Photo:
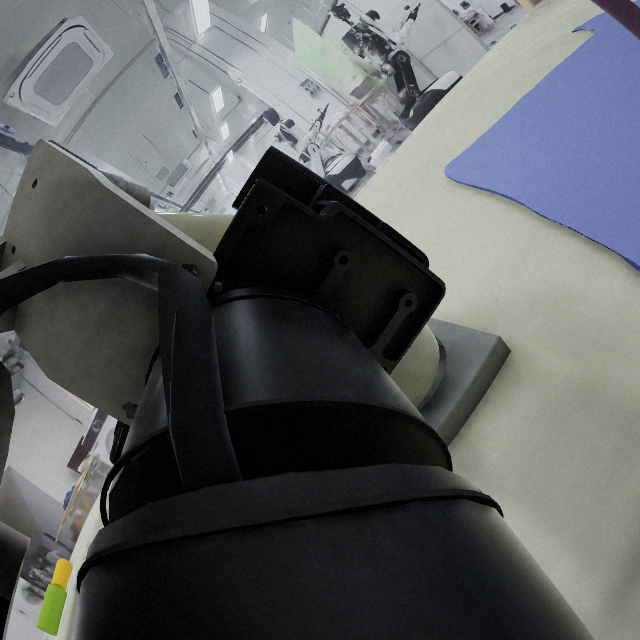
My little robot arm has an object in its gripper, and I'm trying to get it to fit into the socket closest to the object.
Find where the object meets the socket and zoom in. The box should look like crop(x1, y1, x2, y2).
crop(330, 320, 510, 500)
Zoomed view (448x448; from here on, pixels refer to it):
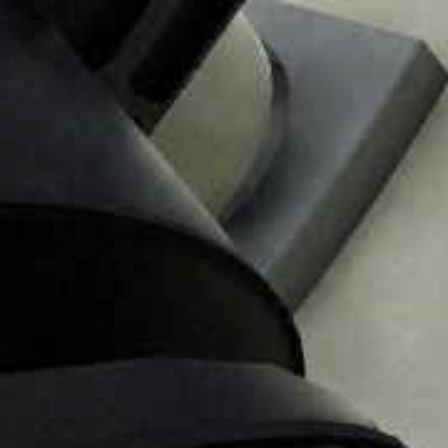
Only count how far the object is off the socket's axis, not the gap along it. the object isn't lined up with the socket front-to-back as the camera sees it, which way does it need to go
back, away from the camera
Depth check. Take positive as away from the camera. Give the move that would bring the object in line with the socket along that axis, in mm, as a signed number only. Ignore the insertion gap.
+13.3
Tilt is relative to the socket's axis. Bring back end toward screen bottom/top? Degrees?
Toward screen top, 8.8°
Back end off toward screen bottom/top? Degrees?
Toward screen bottom, 8.8°
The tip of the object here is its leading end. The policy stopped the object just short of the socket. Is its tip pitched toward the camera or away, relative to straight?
Its tip is pitched toward the camera.
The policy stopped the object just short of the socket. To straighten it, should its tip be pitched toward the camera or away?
Its tip should be pitched away from the camera.
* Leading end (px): [188, 136]
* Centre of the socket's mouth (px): [184, 140]
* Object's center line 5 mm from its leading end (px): [173, 128]
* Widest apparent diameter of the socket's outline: 255 px
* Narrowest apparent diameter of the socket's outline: 153 px
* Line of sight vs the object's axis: 58.6°
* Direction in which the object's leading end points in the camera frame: [0.86, 0.46, 0.23]
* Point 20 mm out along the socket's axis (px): [136, 103]
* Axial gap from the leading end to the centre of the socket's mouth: 9.9 mm
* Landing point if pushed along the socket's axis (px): [211, 155]
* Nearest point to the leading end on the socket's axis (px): [161, 122]
